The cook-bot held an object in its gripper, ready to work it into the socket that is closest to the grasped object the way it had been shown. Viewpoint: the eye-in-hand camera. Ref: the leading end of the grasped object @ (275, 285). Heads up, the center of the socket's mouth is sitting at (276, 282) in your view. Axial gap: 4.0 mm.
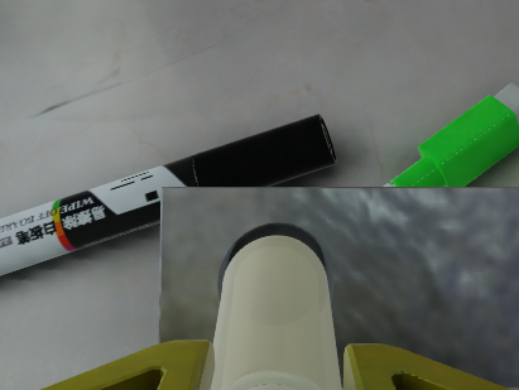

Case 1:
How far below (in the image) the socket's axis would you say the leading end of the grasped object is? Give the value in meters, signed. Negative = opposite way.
0.000
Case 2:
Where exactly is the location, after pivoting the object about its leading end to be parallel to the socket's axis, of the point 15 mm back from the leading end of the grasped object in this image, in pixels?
(275, 297)
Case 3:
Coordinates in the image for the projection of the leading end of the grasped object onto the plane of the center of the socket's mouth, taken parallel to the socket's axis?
(275, 283)
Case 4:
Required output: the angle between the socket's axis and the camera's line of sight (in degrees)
5
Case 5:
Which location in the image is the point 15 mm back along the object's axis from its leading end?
(274, 330)
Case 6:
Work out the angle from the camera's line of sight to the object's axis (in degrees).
22
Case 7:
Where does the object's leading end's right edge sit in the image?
(329, 286)
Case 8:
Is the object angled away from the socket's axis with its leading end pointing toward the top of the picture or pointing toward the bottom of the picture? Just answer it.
up
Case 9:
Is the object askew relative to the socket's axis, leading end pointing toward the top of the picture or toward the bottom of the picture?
up
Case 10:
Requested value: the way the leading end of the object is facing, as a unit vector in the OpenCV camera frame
[0.02, -0.15, 0.99]
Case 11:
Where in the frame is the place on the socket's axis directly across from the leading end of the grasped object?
(276, 285)
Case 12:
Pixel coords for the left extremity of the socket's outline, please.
(217, 282)
